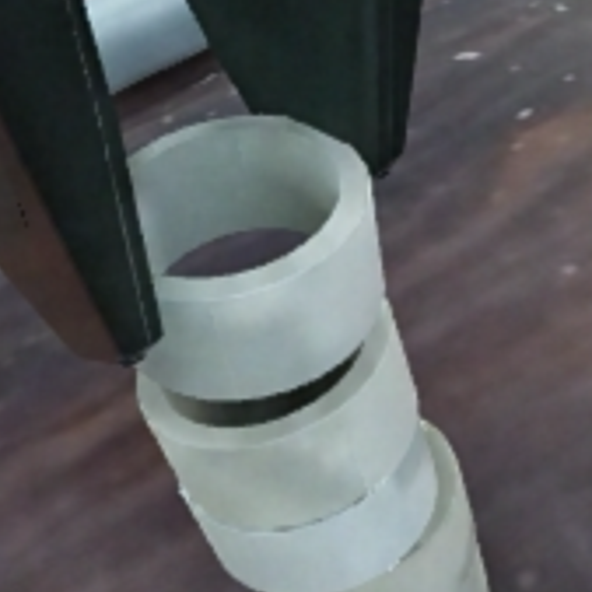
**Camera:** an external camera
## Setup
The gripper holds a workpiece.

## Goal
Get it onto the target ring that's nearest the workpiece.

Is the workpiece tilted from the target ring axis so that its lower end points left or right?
left

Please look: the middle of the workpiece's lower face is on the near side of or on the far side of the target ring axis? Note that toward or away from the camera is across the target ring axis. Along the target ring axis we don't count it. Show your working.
Lower end at (249, 299), target ring at (260, 346)
Gap along the axis ≈ 3.0 mm
Pushed straight on, it lands at (261, 328)
Its miss has a component of 16.0 px to the far side
Scale that way ≈ 7.77 px/mm
Offset = 16.0 / 7.77 = 2.1 mm
Answer: far side

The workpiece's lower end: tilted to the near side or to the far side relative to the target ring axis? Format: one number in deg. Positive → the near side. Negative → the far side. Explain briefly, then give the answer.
Lower end at (249, 299)
10 mm back along its center line: (224, 200)
If it were straight, that would be at (206, 197)
The difference has a component of 8.4 px to the near side
At about 6.92 px/mm, that's 8.4 / 6.92 = 1.2 mm
Its rear end leans asin(1.2 / 10) = 7° that way, so its lower end points to the far side
Answer: -7

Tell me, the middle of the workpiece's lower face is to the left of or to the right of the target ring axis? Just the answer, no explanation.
right

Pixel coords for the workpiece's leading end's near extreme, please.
(287, 393)

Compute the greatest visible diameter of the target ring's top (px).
271

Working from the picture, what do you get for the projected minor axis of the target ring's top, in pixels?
168

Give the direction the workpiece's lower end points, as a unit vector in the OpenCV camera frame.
[0.19, 0.75, 0.63]

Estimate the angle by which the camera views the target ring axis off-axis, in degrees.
52

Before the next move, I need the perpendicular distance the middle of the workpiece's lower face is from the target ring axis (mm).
2.2
